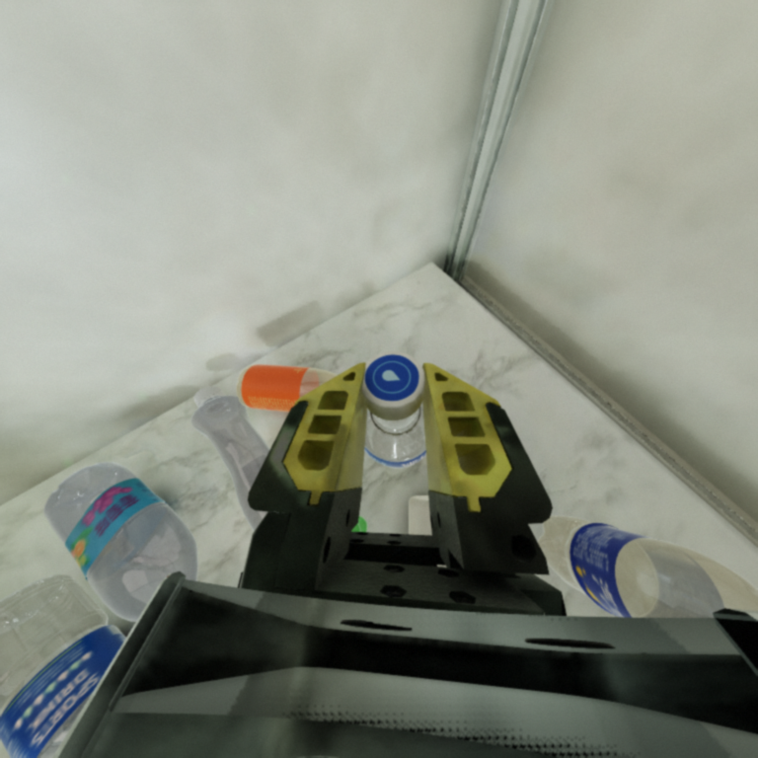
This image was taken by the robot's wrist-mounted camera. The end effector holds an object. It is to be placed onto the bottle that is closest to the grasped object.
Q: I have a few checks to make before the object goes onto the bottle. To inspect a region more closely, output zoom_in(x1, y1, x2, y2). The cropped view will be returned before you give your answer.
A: zoom_in(330, 330, 440, 440)
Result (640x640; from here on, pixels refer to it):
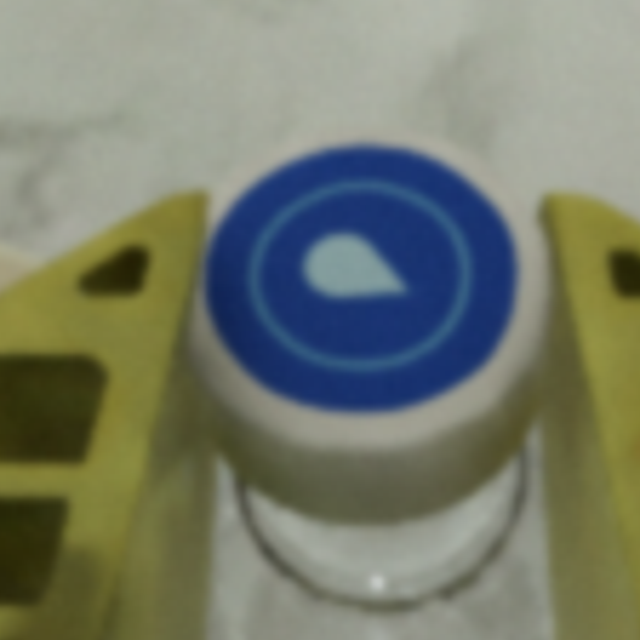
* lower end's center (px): (366, 360)
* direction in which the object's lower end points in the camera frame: [0.09, 0.51, 0.86]
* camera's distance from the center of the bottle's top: 12.2 cm
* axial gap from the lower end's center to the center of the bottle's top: 10 mm
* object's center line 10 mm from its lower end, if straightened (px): (362, 319)
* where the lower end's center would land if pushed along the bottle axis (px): (369, 396)
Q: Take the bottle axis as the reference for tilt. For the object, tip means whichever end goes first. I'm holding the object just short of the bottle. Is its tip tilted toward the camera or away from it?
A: Toward the camera.
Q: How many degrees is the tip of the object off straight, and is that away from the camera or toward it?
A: 8°, toward the camera
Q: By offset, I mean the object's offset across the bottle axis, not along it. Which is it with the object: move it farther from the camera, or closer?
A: Move it closer to the camera, 3 mm.
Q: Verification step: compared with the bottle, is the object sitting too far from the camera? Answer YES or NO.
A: YES
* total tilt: 8°
